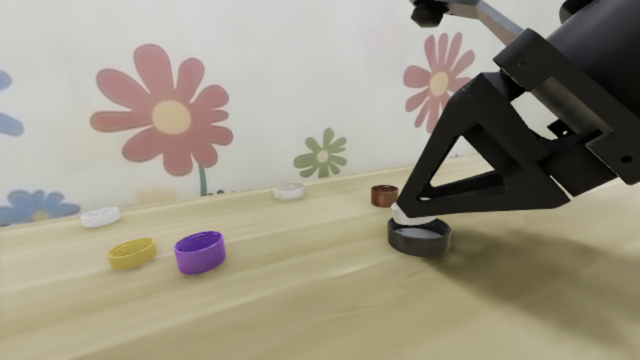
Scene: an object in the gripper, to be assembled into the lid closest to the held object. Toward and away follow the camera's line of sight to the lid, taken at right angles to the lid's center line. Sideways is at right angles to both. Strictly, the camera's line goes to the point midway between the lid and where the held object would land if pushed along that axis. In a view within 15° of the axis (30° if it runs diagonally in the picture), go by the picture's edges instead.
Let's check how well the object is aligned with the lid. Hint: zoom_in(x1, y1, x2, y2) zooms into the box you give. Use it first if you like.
zoom_in(350, 170, 470, 290)
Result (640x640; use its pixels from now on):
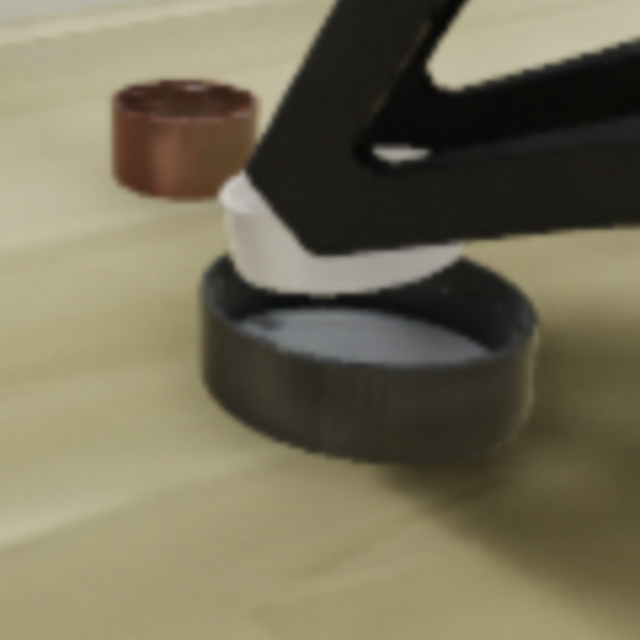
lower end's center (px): (346, 255)
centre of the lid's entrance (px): (360, 293)
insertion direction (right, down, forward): [0.06, 0.97, 0.25]
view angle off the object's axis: 70°
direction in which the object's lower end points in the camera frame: [0.23, 0.96, 0.14]
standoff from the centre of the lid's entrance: 0.54 cm
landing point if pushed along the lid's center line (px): (345, 290)
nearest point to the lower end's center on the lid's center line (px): (362, 257)
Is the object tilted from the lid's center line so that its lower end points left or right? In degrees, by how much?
right, 11°
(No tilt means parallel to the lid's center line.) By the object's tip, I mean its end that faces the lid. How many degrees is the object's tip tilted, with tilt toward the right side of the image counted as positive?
11°
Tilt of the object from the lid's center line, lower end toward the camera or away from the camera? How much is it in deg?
toward, 2°
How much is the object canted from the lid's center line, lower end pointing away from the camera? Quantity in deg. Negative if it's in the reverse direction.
-2
